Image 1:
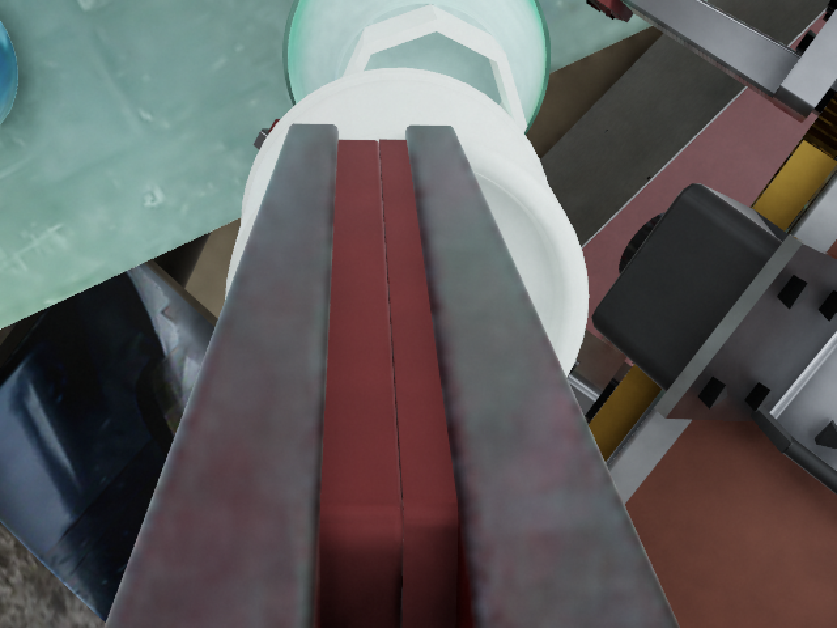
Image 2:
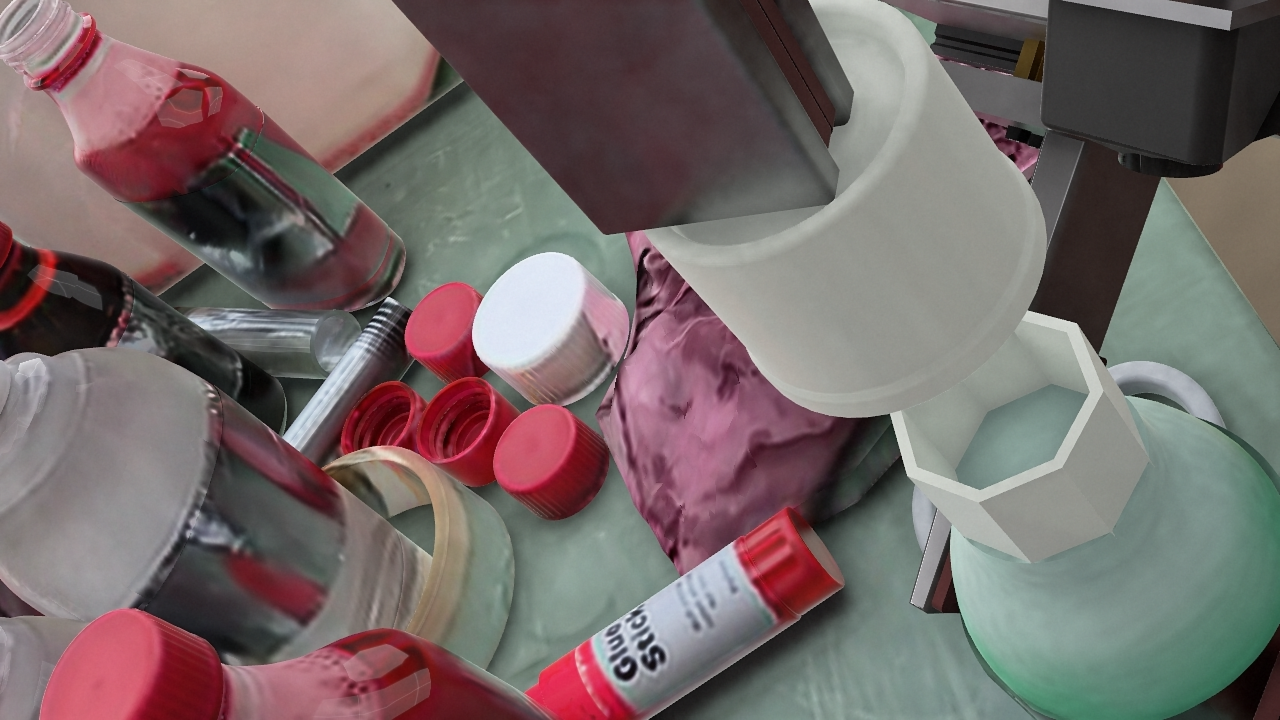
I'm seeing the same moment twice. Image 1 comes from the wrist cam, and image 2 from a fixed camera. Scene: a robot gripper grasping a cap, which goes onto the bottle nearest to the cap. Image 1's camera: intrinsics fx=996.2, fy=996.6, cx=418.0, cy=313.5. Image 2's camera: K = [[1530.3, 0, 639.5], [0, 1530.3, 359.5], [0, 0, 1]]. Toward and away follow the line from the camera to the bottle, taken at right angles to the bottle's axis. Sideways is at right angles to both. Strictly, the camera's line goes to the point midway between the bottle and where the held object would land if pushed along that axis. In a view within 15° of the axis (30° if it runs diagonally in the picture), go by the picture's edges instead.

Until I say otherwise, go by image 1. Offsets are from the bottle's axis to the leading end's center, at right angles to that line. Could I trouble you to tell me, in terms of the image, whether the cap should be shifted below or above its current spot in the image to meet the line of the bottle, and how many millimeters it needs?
Above, 3.1 mm

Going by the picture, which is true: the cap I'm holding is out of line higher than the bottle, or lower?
lower

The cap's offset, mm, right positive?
-5.0 mm
